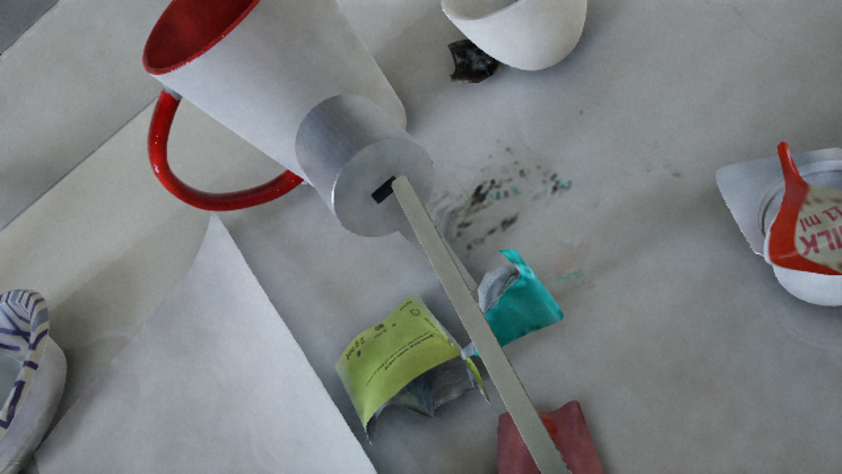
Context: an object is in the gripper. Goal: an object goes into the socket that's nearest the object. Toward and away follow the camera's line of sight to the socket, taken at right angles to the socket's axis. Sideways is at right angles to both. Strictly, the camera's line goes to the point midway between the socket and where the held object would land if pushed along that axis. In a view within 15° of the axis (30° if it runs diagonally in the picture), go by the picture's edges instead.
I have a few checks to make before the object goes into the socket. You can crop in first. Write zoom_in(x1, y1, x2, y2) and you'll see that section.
zoom_in(310, 110, 450, 250)
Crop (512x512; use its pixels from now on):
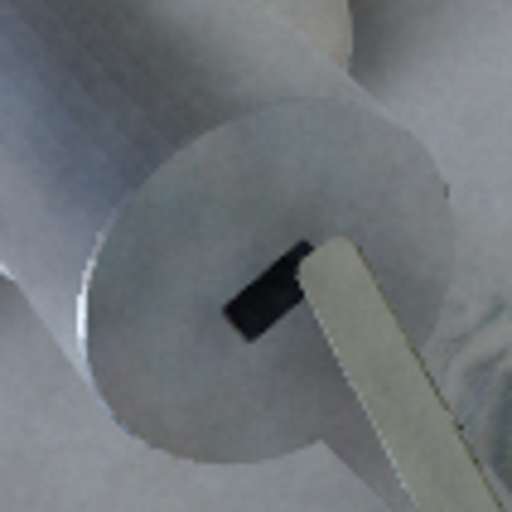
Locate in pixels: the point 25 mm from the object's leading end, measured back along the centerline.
(436, 463)
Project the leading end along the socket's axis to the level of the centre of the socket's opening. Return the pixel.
(307, 235)
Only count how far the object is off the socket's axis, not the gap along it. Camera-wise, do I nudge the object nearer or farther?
farther
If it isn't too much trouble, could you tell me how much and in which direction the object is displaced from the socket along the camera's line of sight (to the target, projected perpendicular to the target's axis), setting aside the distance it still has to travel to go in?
2.3 mm toward the camera
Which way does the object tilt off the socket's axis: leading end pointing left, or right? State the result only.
Right
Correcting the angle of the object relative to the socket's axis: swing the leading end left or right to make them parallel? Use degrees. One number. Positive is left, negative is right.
11.3
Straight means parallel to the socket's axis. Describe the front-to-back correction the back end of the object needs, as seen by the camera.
Leaning toward the camera
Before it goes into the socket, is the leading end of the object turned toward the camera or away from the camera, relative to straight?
toward
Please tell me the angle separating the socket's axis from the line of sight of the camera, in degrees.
38.5°
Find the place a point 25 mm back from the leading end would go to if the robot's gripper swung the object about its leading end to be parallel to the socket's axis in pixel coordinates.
(457, 395)
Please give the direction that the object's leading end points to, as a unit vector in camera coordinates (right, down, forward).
[-0.39, -0.74, 0.55]
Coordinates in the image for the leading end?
(320, 249)
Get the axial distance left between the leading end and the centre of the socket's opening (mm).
2.7 mm
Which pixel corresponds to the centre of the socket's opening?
(276, 292)
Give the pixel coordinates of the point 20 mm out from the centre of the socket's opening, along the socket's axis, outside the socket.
(377, 407)
